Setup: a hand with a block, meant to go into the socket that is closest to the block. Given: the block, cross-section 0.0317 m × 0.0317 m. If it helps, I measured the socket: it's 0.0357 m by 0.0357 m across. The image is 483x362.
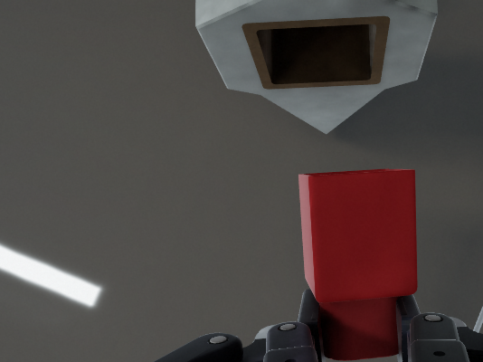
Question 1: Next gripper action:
Tilt the block's rear end 17 degrees closer to the camera, pivoting on its leading end. Twist it 10 degrees counterclockwise, as seen from its rear end. Move the block 9.8 mm left. Then slide it straight in.
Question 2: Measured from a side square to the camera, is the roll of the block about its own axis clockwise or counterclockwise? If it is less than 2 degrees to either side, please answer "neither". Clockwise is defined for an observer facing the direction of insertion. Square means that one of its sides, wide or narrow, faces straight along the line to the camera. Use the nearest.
clockwise
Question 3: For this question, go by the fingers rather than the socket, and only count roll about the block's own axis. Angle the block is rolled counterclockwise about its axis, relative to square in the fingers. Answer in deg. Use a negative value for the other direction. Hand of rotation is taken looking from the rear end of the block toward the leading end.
-10
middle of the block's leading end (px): x=352, y=171
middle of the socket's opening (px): x=318, y=57
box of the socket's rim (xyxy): [255, 23, 376, 84]
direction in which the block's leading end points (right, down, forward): [-0.06, -0.98, -0.19]
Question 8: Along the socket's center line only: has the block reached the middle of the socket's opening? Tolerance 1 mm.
no
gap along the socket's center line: 39.1 mm
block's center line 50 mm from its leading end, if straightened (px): x=357, y=330
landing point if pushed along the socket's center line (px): x=348, y=55
